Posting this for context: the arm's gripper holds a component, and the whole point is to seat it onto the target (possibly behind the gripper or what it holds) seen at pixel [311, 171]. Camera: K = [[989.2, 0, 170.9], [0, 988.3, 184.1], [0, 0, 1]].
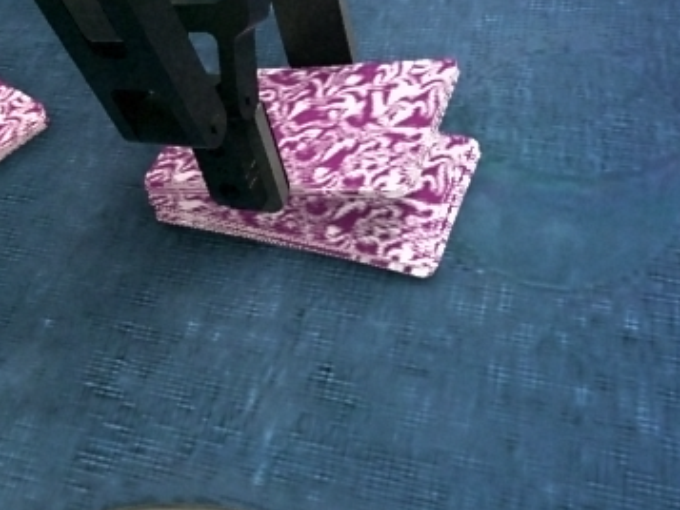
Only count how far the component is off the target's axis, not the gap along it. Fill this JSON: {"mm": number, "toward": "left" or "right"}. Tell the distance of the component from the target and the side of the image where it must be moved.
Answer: {"mm": 2.1, "toward": "right"}
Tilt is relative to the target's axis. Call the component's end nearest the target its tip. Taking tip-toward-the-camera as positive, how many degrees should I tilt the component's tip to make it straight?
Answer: -5 degrees
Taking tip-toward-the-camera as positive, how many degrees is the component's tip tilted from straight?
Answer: 5 degrees
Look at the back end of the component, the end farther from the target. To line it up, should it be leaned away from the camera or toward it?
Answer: Toward it
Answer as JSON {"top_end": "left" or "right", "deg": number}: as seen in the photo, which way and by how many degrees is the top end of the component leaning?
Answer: {"top_end": "left", "deg": 14}
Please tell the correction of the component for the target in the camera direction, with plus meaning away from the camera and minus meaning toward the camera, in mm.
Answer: -5.5 mm
